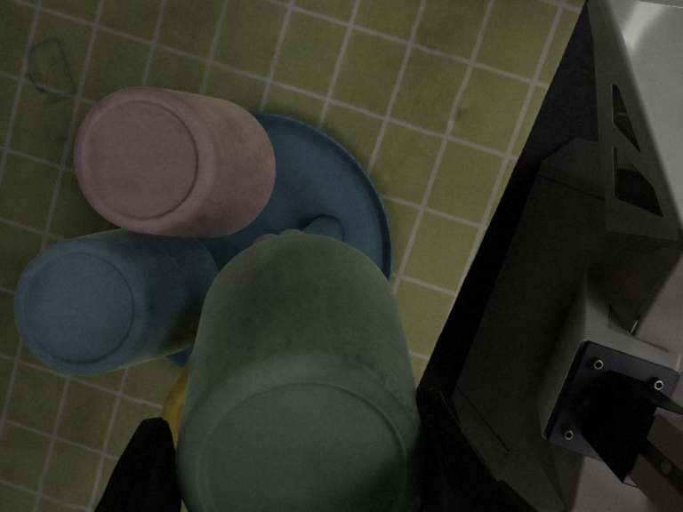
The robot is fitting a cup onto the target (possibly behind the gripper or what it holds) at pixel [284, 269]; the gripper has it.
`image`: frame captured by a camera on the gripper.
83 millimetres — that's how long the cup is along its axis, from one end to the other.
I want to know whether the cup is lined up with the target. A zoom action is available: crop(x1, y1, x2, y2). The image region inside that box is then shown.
crop(80, 122, 470, 512)
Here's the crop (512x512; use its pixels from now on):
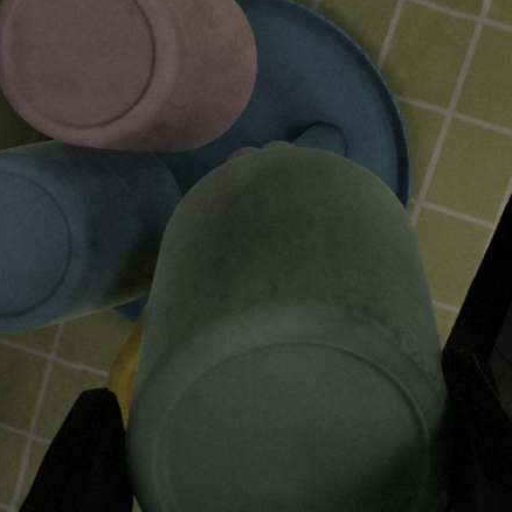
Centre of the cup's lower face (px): [291, 274]
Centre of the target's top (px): [269, 194]
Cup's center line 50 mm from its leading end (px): [291, 364]
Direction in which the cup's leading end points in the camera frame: [-0.07, -0.25, 0.97]

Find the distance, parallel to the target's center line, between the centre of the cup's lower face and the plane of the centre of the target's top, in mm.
Hard to tell when looking along the axis: about 7 to 29 mm. A side view would settle it.
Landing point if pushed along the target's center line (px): [296, 264]
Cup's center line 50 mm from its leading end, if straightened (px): [260, 337]

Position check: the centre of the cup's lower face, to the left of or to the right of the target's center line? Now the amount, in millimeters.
Right, 8 mm

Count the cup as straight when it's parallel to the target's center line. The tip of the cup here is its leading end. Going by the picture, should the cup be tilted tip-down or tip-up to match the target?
tip-down

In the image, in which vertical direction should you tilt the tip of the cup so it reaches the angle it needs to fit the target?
Down

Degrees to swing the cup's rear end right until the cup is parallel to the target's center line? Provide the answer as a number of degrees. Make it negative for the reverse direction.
-8

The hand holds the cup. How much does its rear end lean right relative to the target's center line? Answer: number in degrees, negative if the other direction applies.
8

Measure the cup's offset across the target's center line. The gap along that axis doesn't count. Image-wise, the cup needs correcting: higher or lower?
Higher

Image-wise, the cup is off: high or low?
Low
